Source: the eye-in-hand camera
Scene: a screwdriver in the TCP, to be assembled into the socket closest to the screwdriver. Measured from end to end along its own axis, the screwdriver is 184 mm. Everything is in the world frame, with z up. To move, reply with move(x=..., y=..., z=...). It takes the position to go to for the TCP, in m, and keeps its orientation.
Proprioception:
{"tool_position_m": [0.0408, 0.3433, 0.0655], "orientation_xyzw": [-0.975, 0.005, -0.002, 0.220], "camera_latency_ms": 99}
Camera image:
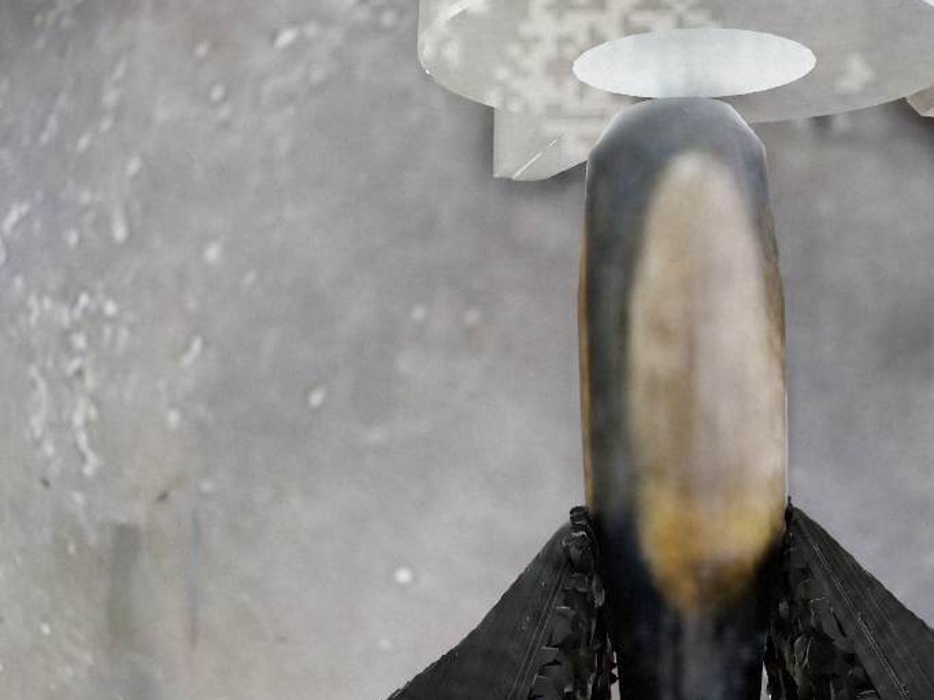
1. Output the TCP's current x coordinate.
0.0408
